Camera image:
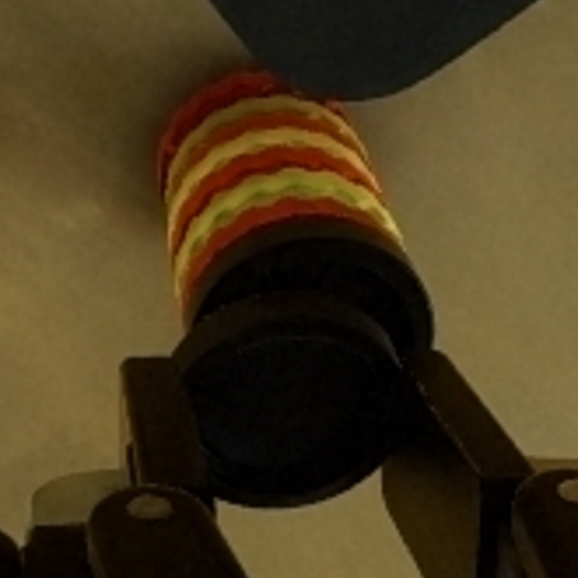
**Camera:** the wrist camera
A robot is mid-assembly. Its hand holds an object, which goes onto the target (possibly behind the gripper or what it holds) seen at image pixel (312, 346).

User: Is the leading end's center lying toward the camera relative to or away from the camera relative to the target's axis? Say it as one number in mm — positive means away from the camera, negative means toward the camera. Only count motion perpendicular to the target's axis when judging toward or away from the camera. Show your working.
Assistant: Leading end at [278, 387], target at [312, 346]
Gap along the axis ≈ 2.2 mm
Pushed straight on, it lands at [275, 377]
Its miss has a component of 20.5 px away from the camera
Scale that way ≈ 6.26 px/mm
Offset = 20.5 / 6.26 = 3.3 mm
=> 3.3
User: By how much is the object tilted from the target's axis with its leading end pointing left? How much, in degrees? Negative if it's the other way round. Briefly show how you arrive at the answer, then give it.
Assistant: Leading end at [278, 387]
10 mm back along its center line: [292, 439]
If it were straight, that would be at [291, 436]
The difference has a component of 0.1 px right
At about 8.2 px/mm, that's 0.1 / 8.2 = 0.0 mm
Its tail end leans asin(0.0 / 10) = 0° that way
=> 0
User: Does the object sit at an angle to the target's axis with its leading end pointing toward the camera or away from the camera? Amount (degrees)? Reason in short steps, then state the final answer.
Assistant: Leading end at [278, 387]
10 mm back along its center line: [292, 439]
If it were straight, that would be at [291, 436]
The difference has a component of 3.4 px away from the camera
At about 6.42 px/mm, that's 3.4 / 6.42 = 0.5 mm
Its tail end leans asin(0.5 / 10) = 3° that way, so its leading end points toward the camera
=> 3 degrees toward
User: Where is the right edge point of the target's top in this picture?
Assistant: [435, 312]
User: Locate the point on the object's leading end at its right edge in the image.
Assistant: [395, 355]
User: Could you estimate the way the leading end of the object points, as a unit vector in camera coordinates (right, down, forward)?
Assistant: [-0.06, -0.53, 0.85]
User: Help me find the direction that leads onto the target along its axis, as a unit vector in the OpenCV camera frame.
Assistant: [-0.04, -0.48, 0.87]
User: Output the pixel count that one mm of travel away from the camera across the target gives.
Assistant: 6.3
